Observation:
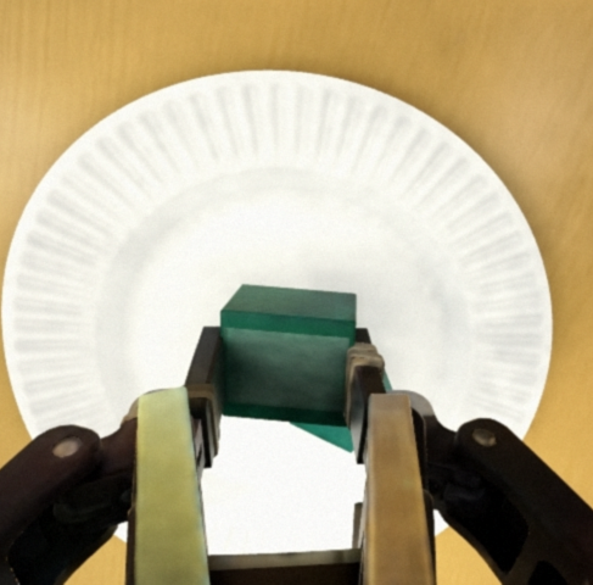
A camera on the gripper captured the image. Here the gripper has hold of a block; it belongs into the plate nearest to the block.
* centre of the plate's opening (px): [279, 361]
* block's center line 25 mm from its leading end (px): [286, 368]
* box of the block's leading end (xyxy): [241, 282, 357, 384]
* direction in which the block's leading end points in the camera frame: [0.05, -0.32, 0.94]
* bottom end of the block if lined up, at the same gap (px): [275, 388]
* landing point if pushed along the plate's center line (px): [298, 314]
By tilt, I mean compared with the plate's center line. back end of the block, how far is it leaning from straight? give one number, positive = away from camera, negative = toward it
+4°
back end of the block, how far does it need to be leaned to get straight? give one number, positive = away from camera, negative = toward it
-4°
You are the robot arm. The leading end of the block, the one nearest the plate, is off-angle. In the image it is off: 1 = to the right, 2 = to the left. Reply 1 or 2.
1
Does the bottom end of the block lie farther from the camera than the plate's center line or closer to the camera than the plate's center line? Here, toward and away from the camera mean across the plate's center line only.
closer
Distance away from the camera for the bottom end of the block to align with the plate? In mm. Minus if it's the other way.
22.2
